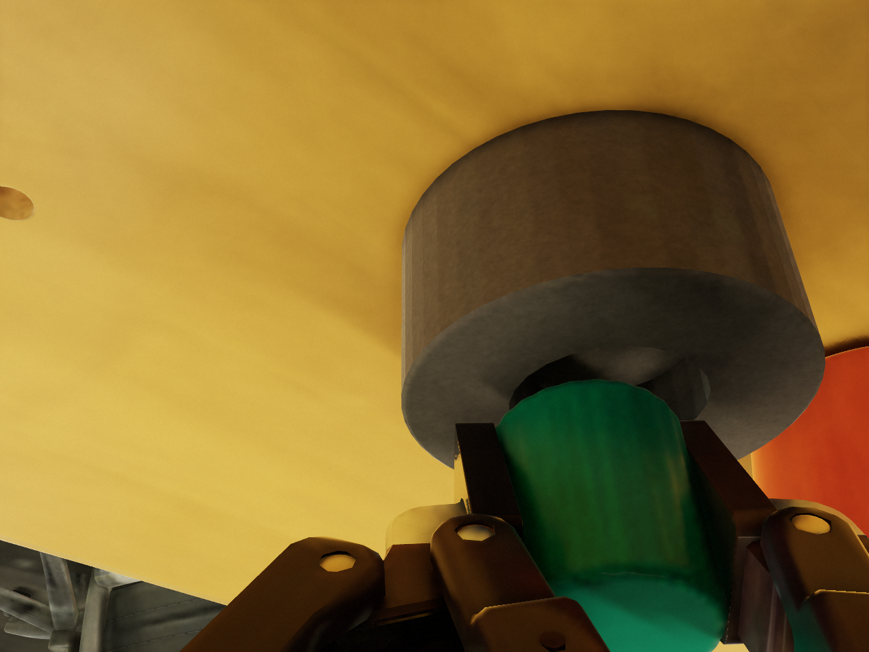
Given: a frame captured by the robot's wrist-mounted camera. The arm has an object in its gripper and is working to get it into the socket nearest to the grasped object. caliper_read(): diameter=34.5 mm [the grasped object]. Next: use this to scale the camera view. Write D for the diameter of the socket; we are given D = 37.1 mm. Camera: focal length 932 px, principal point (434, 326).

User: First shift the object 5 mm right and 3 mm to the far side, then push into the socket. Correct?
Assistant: Not yet. Swing the object's rear end 2.4° left and 12.8° to the far side, pivoting on its leading end. Then make that move, and guide it straight in.
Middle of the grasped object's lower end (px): (583, 444)
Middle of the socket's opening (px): (608, 403)
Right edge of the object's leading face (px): (681, 429)
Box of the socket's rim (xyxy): [508, 346, 710, 452]
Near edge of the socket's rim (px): (602, 347)
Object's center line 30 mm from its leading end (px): (609, 588)
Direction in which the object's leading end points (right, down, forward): [-0.01, -0.65, 0.76]
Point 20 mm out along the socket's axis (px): (623, 501)
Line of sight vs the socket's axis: 59.1°
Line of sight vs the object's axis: 48.5°
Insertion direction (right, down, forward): [-0.02, -0.80, 0.60]
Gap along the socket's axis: 10 mm
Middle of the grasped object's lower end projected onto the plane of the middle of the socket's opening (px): (577, 397)
